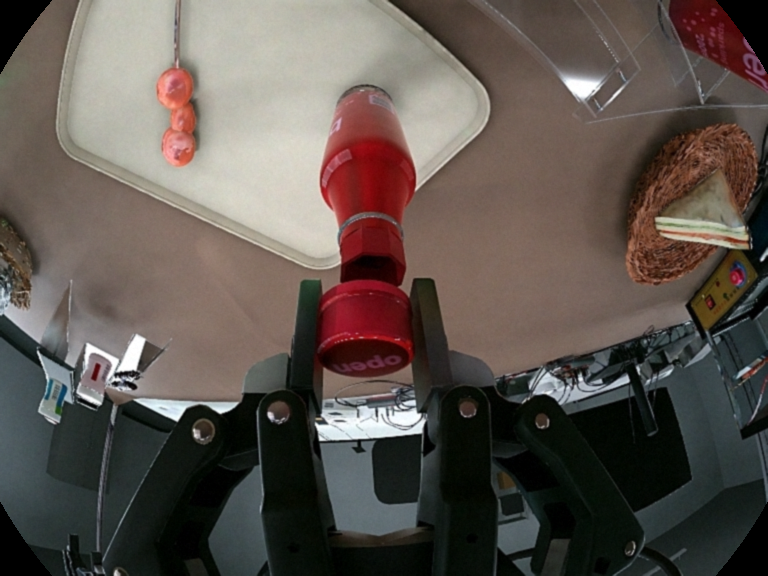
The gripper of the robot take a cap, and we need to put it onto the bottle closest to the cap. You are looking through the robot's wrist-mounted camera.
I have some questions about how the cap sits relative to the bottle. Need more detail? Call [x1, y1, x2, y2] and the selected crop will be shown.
[260, 200, 450, 390]
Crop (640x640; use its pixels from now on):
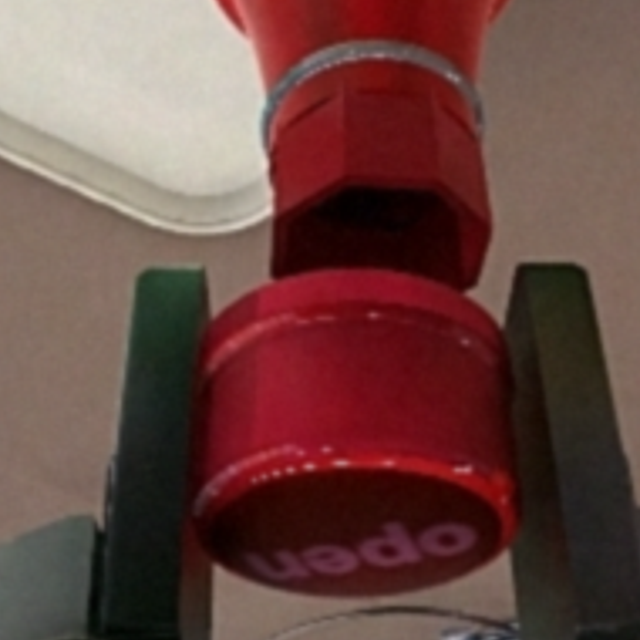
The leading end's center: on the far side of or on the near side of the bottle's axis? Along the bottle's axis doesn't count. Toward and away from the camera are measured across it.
Near side
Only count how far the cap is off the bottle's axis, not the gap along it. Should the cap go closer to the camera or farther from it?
Farther
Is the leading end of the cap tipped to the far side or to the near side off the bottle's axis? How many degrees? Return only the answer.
1 deg to the far side
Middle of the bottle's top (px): (379, 254)
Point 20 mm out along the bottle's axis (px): (388, 418)
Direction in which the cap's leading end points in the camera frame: [-0.05, -0.77, 0.64]
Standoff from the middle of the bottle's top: 16 mm
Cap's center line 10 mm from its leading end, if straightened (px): (355, 467)
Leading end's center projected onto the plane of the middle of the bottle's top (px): (348, 241)
